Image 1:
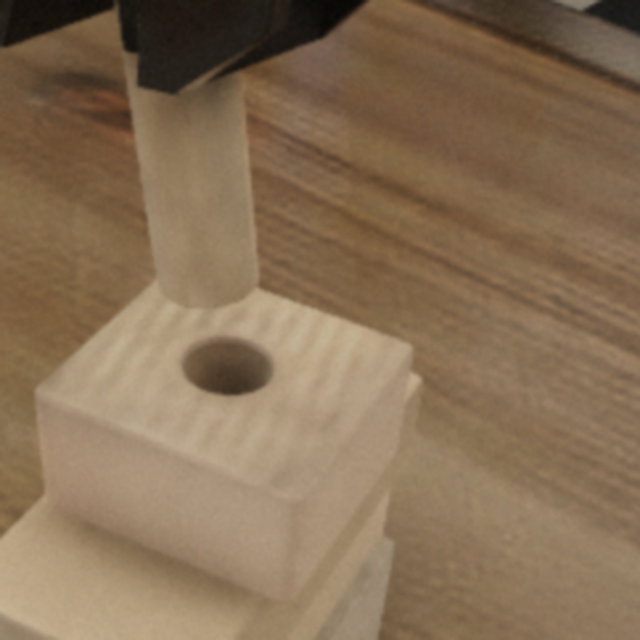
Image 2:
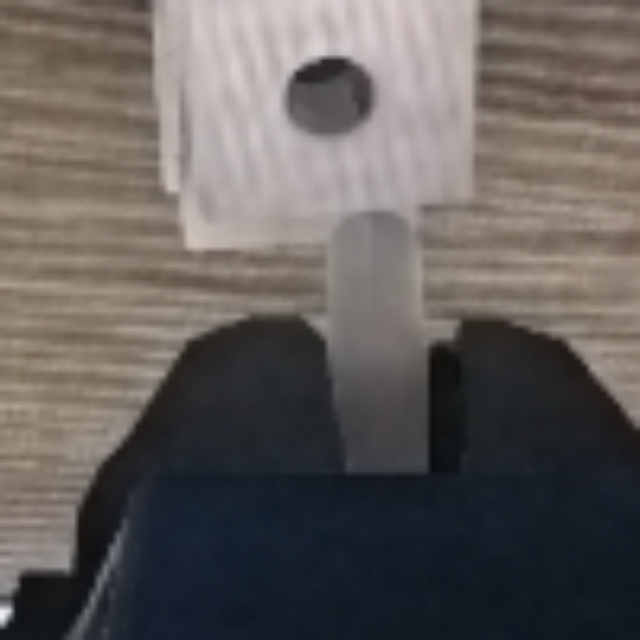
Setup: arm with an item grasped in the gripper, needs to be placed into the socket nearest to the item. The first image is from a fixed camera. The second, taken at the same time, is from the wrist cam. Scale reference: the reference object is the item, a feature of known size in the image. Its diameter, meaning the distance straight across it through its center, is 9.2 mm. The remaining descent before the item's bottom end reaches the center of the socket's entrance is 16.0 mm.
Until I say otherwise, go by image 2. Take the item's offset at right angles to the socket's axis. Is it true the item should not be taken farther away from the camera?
Yes

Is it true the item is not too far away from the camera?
No

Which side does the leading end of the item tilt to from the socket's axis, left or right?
right
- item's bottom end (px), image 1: x=208, y=283
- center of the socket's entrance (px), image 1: x=228, y=363
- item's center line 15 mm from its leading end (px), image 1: x=190, y=128
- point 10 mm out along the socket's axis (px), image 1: x=230, y=285
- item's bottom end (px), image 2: x=373, y=245
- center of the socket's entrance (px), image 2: x=330, y=99
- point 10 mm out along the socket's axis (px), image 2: x=342, y=146
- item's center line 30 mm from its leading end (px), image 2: x=379, y=432
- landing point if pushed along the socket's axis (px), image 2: x=352, y=167
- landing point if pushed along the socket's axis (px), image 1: x=206, y=414
